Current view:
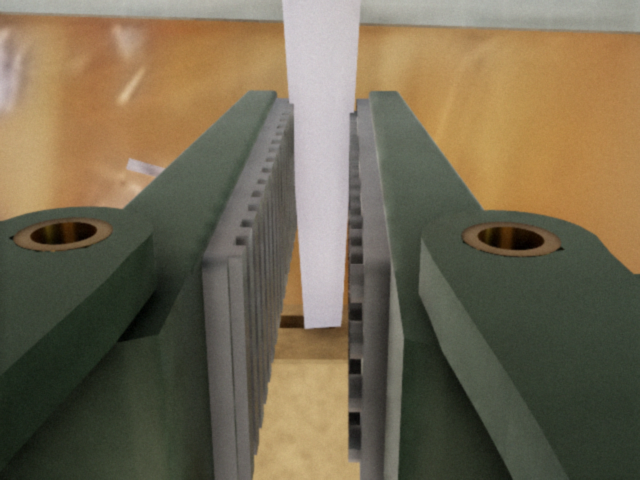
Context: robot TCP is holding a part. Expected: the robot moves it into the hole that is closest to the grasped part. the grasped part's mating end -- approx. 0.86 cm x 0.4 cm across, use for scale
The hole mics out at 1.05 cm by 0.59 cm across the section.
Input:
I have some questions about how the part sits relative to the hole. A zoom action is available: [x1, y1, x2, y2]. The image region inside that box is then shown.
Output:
[210, 160, 410, 360]
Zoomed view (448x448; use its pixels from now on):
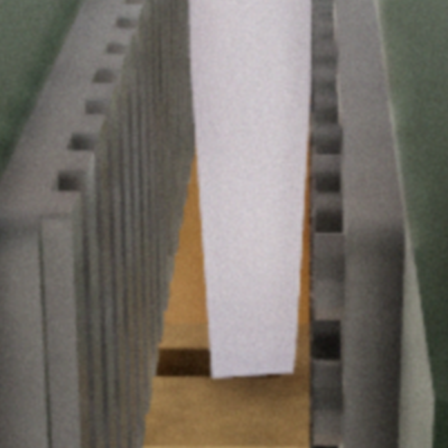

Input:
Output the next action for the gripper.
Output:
Tilt the part's rear end 4 degrees away from the camera, pivoting on its leading end. Move the part 0.30 cm left and 0.22 cm away from the camera. Then slide it straight in.

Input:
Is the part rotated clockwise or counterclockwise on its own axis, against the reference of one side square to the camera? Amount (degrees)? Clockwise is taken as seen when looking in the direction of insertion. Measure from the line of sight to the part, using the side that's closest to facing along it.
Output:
3 degrees clockwise

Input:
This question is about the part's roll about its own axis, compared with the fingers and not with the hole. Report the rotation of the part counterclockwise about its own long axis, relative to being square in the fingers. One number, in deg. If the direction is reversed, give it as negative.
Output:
-1
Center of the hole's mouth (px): [215, 362]
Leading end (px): [253, 367]
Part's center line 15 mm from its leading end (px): [251, 186]
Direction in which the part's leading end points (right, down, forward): [0.01, 0.94, 0.35]

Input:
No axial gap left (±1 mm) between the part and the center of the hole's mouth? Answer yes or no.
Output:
Yes
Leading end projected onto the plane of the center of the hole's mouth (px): [253, 373]
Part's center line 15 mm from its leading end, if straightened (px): [251, 182]
